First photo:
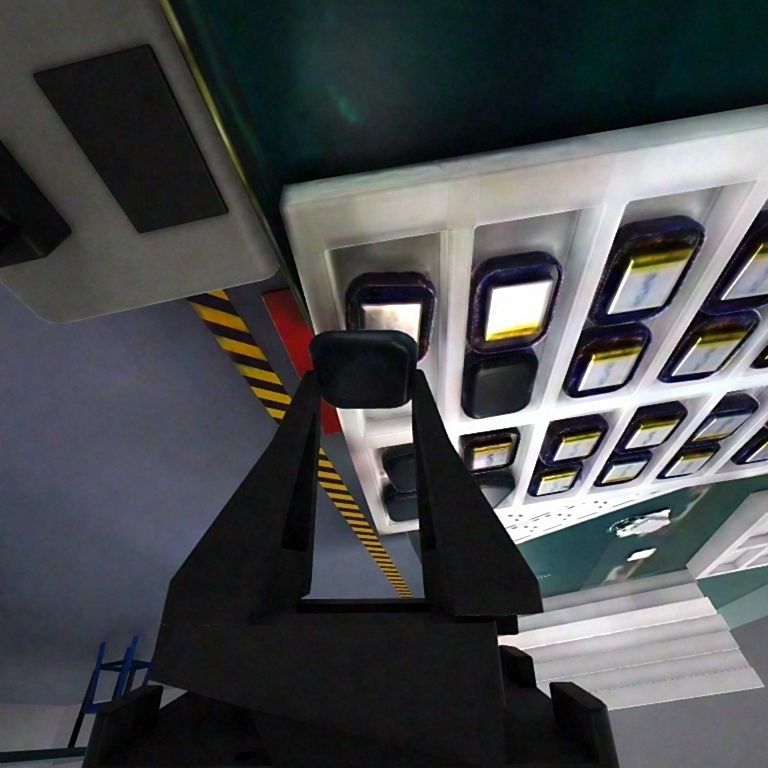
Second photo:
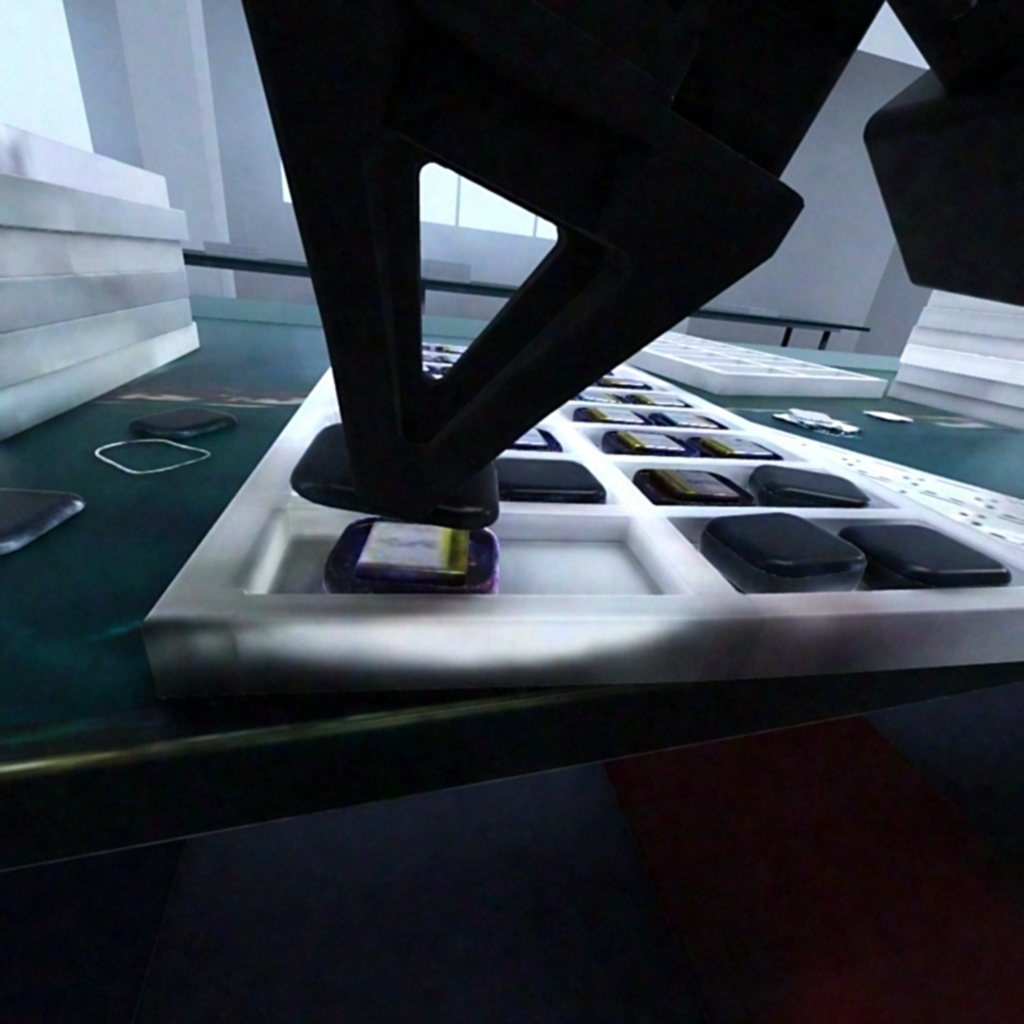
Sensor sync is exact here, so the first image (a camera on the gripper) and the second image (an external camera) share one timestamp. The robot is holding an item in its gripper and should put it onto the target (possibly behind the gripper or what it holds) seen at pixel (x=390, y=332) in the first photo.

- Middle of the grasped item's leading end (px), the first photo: (365, 372)
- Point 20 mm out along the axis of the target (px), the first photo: (396, 363)
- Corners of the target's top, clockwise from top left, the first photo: (358, 305), (423, 301), (418, 355), (361, 359)
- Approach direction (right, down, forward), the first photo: [-0.11, -0.72, 0.69]
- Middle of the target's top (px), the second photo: (417, 544)
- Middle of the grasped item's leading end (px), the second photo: (404, 475)
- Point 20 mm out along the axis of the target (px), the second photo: (419, 479)
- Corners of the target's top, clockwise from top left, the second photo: (373, 519), (469, 526), (467, 572), (353, 565)
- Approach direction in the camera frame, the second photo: [-0.11, 0.90, 0.43]
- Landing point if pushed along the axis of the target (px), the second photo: (402, 567)
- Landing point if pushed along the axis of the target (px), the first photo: (360, 330)

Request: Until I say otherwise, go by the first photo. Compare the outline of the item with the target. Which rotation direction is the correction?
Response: Clockwise

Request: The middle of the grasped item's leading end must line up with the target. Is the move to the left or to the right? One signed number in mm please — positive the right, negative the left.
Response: 12.6

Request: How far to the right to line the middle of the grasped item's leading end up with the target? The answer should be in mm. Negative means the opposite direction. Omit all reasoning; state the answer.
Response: 12.6

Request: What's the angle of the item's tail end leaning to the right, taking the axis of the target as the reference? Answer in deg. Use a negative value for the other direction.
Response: -7

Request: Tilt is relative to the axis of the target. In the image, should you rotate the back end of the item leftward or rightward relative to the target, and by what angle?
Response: Rightward, 7°

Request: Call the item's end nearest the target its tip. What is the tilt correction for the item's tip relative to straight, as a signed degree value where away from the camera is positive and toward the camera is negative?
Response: +7°

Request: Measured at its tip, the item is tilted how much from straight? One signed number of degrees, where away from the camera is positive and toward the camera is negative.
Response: -7°

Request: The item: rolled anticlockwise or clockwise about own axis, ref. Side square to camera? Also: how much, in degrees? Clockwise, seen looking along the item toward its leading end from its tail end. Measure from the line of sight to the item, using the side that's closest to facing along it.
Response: Anticlockwise, 4 deg

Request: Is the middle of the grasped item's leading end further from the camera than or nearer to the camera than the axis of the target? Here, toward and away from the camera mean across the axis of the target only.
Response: Nearer

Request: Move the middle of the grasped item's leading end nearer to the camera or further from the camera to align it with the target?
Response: Further

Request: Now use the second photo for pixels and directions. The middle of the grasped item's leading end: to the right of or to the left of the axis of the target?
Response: Left
